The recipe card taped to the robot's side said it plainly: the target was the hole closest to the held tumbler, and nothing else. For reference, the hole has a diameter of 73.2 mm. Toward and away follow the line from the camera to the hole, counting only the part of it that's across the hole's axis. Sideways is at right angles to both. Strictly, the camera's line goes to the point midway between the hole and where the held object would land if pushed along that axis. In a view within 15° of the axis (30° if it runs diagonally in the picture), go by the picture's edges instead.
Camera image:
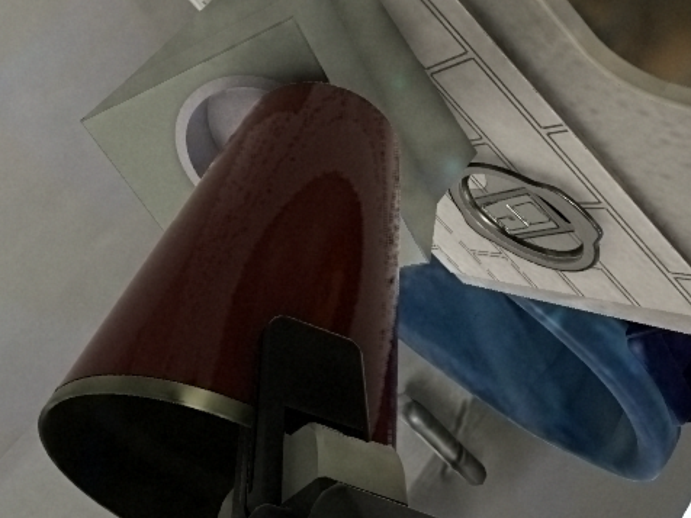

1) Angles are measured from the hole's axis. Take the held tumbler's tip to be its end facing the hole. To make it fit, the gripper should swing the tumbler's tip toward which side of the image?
Right
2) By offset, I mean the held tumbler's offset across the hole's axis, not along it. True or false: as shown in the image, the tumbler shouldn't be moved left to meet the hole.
False
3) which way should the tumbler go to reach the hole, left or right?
left
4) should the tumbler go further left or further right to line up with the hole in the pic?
further left
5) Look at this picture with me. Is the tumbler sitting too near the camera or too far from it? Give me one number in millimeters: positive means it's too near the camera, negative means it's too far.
+25.3 mm
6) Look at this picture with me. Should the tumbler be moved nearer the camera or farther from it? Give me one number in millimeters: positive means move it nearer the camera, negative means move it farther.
-25.3 mm
